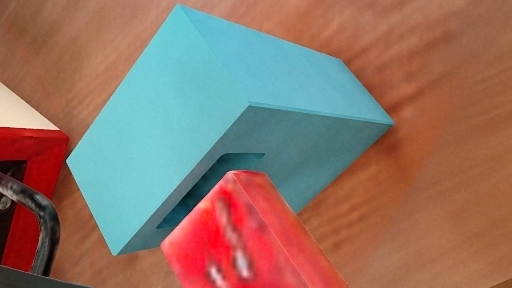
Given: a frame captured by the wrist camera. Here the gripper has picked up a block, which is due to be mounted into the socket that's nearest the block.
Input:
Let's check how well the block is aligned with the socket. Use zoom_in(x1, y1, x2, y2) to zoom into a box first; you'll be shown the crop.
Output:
zoom_in(100, 88, 300, 288)
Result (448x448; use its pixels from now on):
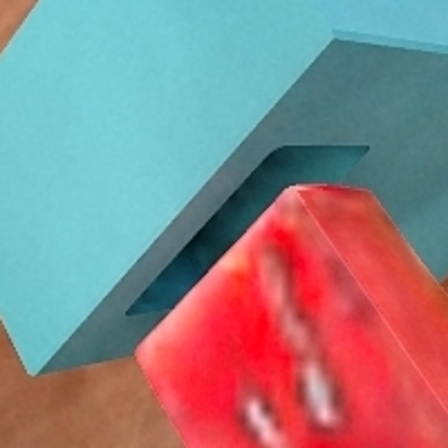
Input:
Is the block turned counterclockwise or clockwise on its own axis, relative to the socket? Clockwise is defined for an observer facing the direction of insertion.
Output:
Clockwise
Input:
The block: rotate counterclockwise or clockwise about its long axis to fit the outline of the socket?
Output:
Counterclockwise
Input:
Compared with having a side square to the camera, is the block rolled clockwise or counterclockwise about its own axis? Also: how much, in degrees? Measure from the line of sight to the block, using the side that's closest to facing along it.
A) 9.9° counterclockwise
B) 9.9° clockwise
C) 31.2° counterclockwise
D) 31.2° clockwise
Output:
C
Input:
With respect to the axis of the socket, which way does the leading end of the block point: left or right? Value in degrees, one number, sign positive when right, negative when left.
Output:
-1.3
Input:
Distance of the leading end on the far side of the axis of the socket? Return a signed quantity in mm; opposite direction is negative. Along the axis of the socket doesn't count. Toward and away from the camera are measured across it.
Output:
-0.4
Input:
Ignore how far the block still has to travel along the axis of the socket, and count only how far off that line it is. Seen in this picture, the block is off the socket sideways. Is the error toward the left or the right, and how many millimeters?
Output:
Toward the left, 1.8 mm
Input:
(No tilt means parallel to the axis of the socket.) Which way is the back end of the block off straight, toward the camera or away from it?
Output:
Toward the camera, by 2.5°.
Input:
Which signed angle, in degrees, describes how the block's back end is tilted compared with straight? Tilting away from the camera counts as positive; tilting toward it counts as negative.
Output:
-2.5°
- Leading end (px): (250, 266)
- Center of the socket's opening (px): (247, 230)
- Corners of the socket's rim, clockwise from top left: (276, 144), (374, 145), (225, 300), (120, 317)
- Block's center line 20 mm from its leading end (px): (351, 421)
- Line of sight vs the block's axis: 67.4°
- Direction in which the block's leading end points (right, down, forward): [-0.54, -0.72, 0.43]
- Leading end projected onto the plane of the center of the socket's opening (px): (233, 238)
